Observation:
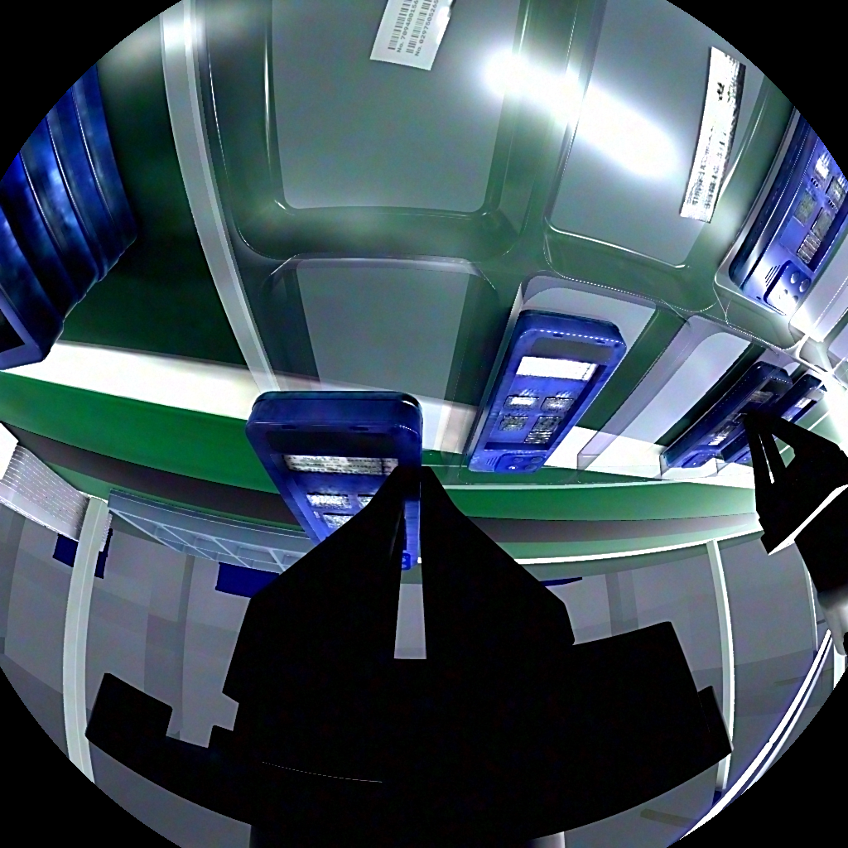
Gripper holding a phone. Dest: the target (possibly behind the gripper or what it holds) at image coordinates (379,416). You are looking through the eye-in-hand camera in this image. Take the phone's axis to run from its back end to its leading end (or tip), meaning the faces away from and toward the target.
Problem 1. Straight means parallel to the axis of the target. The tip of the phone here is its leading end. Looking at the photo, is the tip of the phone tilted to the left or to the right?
To the right.
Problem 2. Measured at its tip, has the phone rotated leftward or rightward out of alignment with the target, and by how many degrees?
Rightward, 2°
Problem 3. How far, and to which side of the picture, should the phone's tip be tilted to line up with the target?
2° to the left
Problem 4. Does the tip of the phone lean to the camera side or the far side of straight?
It leans to the far side, by 8°.
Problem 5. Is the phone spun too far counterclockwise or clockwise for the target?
Counterclockwise
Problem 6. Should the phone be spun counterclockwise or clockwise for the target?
Clockwise
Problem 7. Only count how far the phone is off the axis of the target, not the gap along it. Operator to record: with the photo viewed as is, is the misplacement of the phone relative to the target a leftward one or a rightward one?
Leftward
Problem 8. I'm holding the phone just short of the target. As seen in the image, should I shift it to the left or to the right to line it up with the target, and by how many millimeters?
To the right, 4.3 mm
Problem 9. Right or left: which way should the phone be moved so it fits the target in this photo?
right
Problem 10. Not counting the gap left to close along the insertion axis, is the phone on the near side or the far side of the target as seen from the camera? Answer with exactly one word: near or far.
far
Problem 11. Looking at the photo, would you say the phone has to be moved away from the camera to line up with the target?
No
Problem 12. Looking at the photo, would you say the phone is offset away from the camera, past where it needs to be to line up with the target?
Yes
